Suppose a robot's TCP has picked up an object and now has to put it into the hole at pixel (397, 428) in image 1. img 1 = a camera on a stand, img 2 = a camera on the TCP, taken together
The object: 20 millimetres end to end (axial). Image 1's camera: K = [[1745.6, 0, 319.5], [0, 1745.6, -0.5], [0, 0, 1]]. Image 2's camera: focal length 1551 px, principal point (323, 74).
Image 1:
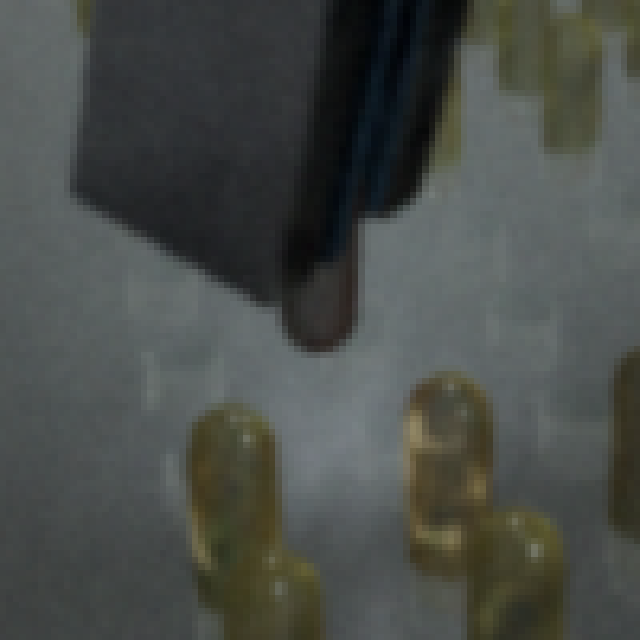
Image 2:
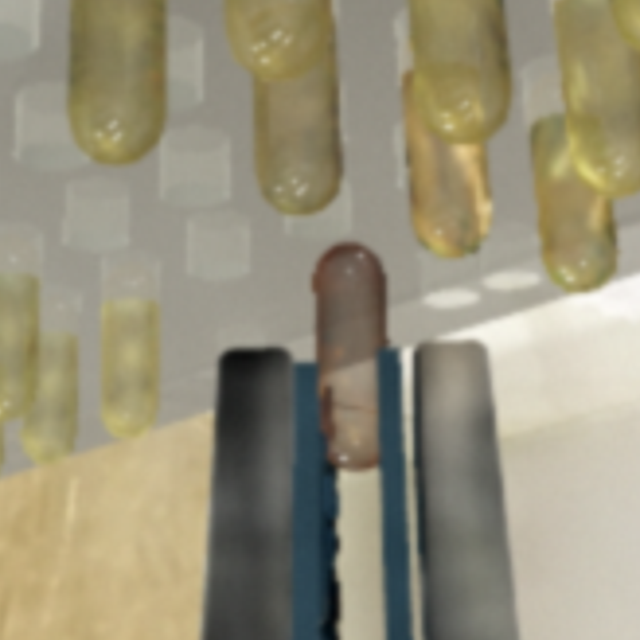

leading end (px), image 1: (317, 346)
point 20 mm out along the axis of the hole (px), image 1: (393, 207)
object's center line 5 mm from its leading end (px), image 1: (319, 292)
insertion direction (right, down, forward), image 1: [0.03, 0.93, 0.36]
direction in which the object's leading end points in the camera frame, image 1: [-0.03, 0.92, 0.39]
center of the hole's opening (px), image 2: (308, 141)
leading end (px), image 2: (347, 245)
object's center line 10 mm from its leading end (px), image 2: (352, 356)
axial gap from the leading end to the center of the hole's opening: 0.007 m
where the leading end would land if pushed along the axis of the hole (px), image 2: (343, 164)
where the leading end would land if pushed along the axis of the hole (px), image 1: (320, 425)

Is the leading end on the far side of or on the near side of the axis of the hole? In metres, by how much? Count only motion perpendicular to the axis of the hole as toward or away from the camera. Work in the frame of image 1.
far side, 0.001 m

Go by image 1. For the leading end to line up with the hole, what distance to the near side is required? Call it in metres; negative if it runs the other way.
0.001
